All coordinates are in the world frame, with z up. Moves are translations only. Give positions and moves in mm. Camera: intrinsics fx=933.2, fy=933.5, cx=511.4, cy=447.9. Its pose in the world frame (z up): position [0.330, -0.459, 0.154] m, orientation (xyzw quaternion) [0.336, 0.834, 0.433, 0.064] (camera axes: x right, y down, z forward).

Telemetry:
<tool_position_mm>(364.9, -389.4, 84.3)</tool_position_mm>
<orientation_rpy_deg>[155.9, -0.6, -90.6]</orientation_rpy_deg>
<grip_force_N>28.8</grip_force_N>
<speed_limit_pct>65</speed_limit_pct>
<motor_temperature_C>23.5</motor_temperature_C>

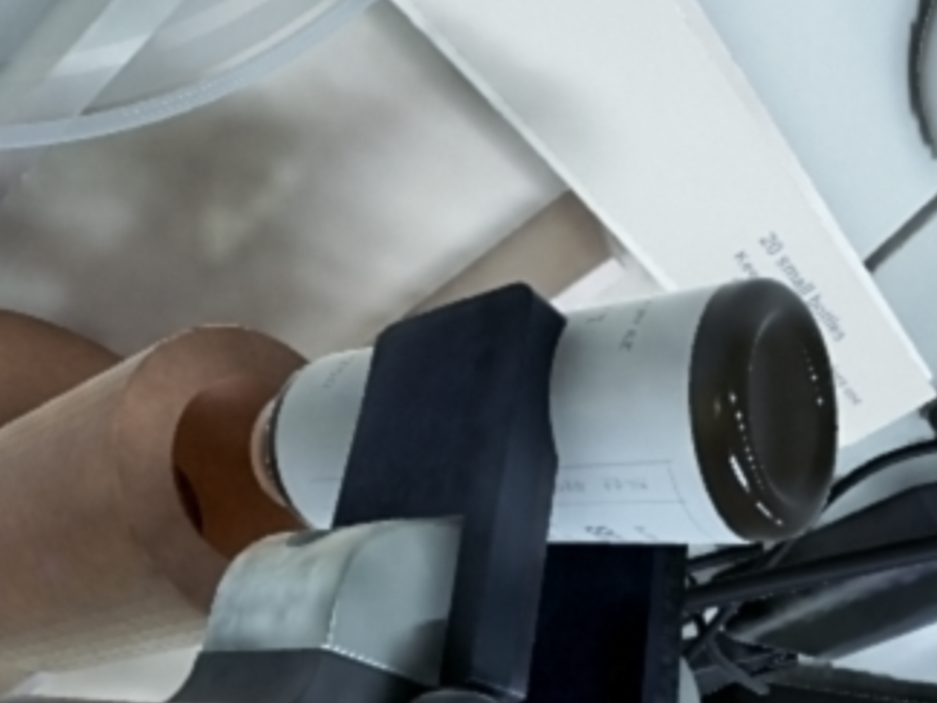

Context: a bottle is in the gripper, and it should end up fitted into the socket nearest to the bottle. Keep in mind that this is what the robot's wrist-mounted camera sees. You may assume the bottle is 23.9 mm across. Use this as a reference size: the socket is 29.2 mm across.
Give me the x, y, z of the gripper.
(364.9, -389.4, 84.3)

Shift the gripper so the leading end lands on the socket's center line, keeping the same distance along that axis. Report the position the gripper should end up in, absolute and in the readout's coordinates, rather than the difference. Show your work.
Now at (364.9, -389.4, 84.3)
Move by (-0.4, 3.1, -1.3)
x: 364.9 - 0.4 = 364.5
y: -389.4 + 3.1 = -386.3
z: 84.3 - 1.3 = 83.0
=> (364.5, -386.3, 83.0)

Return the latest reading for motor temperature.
23.5 C
